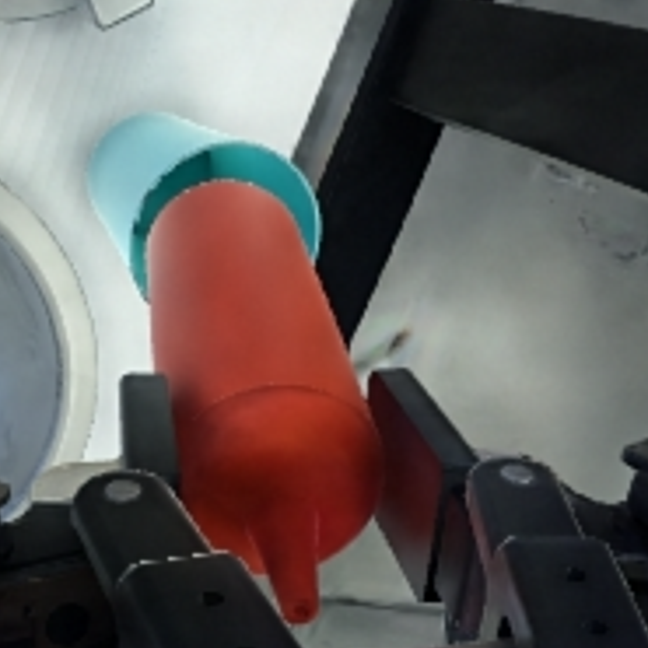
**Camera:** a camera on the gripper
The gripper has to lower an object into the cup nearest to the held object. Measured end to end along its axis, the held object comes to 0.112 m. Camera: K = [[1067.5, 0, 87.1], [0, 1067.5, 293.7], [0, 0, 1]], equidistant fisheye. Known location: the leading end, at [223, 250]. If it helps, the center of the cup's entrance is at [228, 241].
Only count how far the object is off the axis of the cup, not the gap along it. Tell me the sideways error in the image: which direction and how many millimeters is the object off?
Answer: Left, 8.2 mm
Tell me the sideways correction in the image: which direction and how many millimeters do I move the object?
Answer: Right, 8.2 mm
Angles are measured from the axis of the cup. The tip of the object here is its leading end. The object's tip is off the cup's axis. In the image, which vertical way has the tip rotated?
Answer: Up
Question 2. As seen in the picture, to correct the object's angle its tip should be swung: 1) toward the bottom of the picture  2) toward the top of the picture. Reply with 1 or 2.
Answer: 1
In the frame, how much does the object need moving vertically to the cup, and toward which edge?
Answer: 4.3 mm, toward the bottom edge
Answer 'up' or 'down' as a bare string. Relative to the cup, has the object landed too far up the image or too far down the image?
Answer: up
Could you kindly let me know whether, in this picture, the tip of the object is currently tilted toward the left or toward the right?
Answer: The tip is tilted toward the right.
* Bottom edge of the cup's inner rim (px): [223, 332]
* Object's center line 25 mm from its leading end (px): [235, 303]
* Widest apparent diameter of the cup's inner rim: 195 px
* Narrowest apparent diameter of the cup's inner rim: 173 px
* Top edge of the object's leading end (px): [227, 177]
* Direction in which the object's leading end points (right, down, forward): [0.02, -0.46, 0.89]
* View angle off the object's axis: 26°
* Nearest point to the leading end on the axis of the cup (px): [256, 265]
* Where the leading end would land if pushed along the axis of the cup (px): [196, 226]
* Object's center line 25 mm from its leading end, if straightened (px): [265, 287]
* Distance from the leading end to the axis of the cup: 9.2 mm
